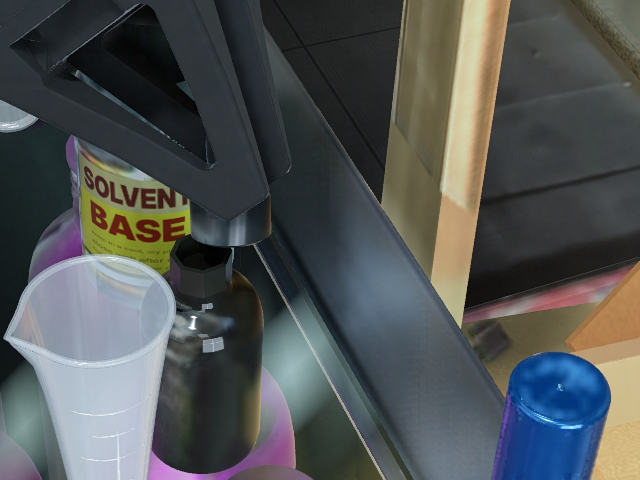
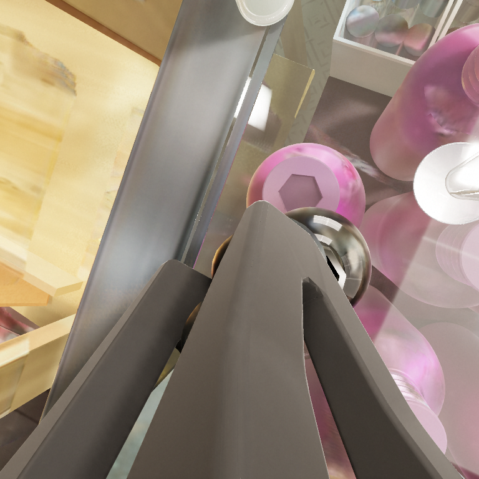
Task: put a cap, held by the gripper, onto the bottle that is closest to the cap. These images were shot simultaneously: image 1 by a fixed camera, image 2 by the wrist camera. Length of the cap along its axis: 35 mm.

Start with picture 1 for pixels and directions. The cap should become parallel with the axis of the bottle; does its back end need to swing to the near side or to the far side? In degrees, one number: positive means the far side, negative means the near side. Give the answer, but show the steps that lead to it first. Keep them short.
Leading end at (231, 235)
10 mm back along its center line: (230, 200)
If it were straight, that would be at (231, 208)
The difference has a component of 9.7 px to the far side
At about 2.47 px/mm, that's 9.7 / 2.47 = 3.9 mm
Its back end leans asin(3.9 / 10) = 23° that way, so its leading end points to the near side
So: -23
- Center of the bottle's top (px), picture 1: (201, 252)
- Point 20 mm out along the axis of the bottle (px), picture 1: (200, 197)
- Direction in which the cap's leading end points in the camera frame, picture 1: [0.01, 0.94, 0.34]
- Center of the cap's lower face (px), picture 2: (278, 260)
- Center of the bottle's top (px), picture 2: (308, 280)
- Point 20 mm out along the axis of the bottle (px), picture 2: (306, 297)
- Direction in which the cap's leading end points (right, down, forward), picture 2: [0.41, -0.37, 0.84]
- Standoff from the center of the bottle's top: 5.9 mm
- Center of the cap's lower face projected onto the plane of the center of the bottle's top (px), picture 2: (281, 257)
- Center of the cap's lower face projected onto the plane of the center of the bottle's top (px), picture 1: (231, 251)

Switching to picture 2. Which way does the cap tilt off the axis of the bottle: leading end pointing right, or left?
Right
